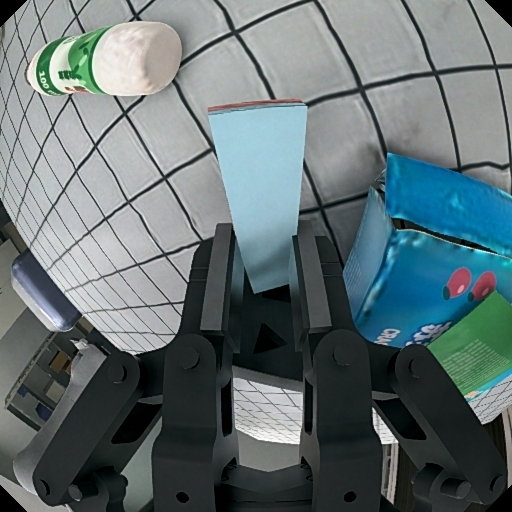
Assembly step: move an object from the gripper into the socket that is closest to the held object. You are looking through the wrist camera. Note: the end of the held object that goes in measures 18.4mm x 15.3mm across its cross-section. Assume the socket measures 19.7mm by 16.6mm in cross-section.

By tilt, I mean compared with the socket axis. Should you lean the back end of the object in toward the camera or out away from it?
away

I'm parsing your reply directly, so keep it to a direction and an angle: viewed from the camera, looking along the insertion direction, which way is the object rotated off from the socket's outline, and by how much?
counterclockwise 30°

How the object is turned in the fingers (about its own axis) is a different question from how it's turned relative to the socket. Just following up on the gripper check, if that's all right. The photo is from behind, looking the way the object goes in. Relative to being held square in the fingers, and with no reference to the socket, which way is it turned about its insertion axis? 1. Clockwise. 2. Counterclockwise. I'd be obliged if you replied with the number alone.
2

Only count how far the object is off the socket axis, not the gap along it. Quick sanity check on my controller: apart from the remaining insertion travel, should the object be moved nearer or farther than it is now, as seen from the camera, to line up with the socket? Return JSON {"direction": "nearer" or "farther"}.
{"direction": "nearer"}

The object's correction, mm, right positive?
6.6 mm
